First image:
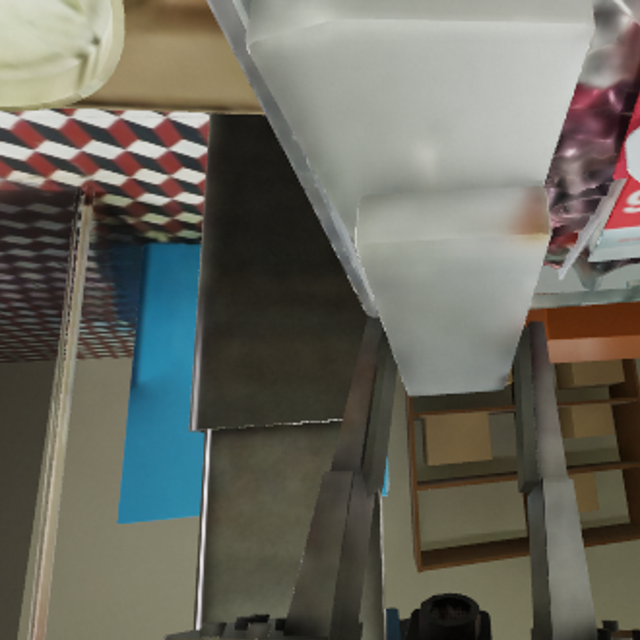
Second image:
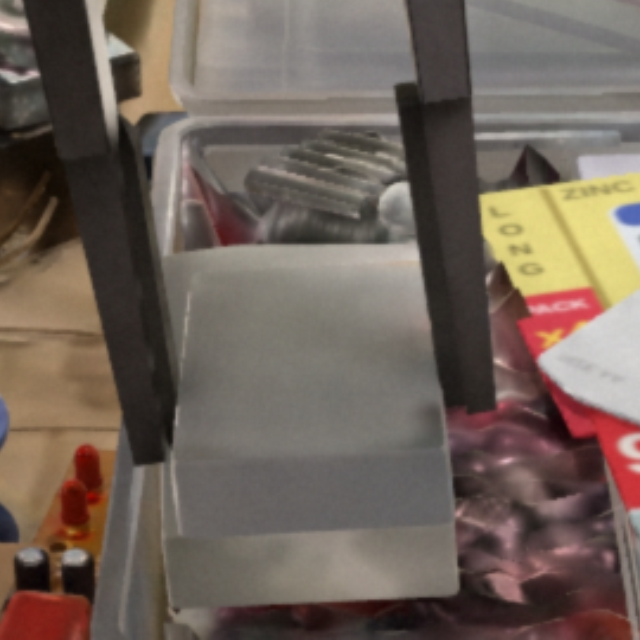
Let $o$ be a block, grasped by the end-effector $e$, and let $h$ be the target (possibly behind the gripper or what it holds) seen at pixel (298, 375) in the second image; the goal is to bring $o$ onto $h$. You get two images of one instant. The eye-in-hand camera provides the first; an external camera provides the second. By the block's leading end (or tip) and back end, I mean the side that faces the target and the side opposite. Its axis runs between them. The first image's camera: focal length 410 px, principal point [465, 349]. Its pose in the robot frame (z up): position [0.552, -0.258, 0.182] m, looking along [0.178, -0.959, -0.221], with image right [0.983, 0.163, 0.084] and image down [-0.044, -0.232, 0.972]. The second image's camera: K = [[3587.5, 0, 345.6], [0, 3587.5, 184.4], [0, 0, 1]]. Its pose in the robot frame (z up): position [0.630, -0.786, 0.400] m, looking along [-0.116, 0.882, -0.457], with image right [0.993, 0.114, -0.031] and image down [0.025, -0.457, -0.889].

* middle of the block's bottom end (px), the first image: [455, 308]
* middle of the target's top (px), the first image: [439, 218]
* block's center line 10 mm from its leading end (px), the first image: [457, 340]
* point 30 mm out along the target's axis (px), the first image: [450, 358]
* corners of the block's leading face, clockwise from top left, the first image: [355, 194], [548, 185], [503, 363], [408, 369]
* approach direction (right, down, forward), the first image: [-0.08, -0.97, 0.22]
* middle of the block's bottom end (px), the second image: [316, 423]
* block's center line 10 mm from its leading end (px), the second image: [312, 354]
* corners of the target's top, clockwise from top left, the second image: [157, 246], [423, 234], [460, 524], [153, 539]
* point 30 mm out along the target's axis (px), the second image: [290, 193]
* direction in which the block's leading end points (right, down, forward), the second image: [0.05, 0.96, 0.26]
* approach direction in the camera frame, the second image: [0.03, 0.89, 0.46]
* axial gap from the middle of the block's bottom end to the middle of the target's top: 10 mm
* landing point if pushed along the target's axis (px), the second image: [318, 483]
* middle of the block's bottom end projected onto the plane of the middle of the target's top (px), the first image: [452, 275]

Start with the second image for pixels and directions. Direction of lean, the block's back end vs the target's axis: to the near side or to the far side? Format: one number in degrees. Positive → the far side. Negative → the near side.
12

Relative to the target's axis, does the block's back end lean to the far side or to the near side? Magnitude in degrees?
far side, 12 degrees

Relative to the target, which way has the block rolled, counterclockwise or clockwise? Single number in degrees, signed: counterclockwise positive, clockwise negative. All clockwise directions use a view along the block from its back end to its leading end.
-1

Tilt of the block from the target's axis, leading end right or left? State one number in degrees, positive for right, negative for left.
1

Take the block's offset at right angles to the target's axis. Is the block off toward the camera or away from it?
toward

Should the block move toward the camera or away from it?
away

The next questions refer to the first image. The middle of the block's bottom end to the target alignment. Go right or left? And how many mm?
left, 2 mm

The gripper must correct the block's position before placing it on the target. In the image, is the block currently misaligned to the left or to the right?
To the right
